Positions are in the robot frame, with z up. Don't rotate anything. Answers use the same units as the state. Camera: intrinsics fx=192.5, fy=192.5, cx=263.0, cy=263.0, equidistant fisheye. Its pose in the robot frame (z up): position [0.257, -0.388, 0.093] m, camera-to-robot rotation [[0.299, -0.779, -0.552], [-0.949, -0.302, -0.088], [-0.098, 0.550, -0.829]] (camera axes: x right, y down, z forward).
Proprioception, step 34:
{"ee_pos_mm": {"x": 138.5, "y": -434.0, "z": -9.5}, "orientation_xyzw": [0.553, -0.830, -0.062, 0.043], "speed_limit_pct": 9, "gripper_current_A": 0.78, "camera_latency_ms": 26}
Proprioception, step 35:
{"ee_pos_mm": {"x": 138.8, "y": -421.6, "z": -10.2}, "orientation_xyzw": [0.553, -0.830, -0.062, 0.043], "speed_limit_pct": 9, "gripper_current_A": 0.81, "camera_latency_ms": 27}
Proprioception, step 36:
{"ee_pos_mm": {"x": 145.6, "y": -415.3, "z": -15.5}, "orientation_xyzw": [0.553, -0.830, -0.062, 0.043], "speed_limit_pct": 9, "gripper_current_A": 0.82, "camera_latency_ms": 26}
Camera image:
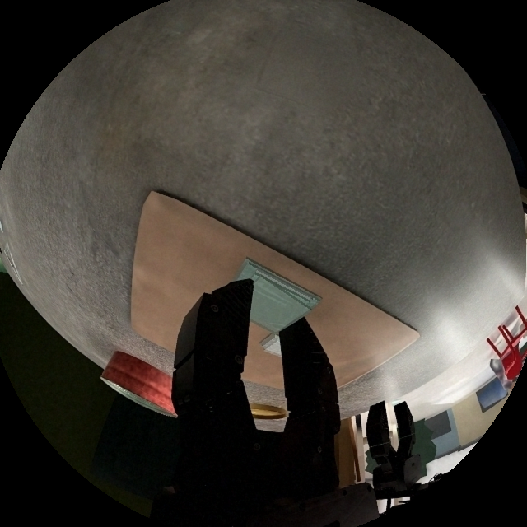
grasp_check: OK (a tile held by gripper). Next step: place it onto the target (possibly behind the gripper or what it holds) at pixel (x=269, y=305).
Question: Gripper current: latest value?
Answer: 0.82 A
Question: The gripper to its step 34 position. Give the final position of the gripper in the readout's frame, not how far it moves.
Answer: {"x": 138.5, "y": -434.0, "z": -9.5}
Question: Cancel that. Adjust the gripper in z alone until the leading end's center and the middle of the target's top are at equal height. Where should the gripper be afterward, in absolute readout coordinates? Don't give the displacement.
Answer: {"x": 145.6, "y": -415.3, "z": -23.7}
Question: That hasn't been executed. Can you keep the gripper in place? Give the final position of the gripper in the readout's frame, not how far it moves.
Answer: {"x": 145.6, "y": -415.3, "z": -15.5}
